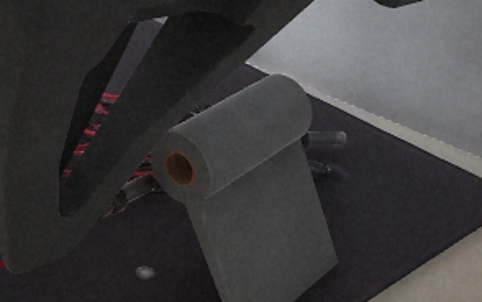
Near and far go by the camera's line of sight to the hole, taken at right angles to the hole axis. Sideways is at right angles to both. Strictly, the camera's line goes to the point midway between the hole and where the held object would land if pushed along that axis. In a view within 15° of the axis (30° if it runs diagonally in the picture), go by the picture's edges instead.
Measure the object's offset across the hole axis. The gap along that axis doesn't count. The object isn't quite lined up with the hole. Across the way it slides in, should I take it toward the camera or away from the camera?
toward

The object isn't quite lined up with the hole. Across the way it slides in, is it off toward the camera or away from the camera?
away

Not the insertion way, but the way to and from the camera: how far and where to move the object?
9.3 mm closer to the camera

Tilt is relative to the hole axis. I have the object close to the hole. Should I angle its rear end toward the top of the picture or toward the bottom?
Bottom

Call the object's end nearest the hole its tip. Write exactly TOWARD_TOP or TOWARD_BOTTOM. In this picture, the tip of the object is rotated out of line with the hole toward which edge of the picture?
TOWARD_BOTTOM

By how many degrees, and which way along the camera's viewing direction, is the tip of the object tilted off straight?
5° away from the camera

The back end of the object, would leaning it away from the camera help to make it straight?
Yes

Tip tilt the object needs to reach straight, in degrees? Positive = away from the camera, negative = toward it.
-5°
